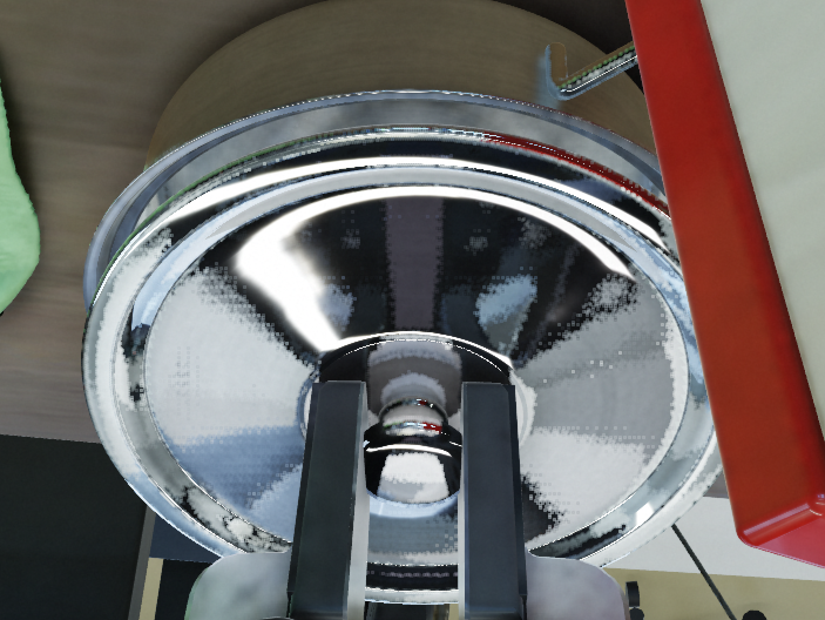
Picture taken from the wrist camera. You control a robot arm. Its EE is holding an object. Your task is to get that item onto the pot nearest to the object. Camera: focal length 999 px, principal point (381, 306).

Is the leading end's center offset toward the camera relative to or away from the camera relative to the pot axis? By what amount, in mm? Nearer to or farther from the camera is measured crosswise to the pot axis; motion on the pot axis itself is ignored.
Away, 1.8 mm

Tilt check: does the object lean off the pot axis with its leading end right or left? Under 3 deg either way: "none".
none

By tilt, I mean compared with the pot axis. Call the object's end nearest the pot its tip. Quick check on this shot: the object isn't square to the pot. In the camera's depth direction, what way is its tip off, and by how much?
Away from the camera, 13°

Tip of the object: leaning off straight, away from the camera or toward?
Away
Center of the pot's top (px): (406, 333)
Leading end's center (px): (413, 405)
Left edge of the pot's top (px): (91, 334)
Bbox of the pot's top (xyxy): [84, 91, 732, 477]
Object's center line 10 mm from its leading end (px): (412, 456)
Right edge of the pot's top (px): (727, 332)
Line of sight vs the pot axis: 55 deg
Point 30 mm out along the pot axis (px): (407, 511)
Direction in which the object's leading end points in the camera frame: [0.04, -0.65, 0.76]
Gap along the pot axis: 12.0 mm
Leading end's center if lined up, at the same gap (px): (407, 399)
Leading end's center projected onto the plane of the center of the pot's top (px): (413, 340)
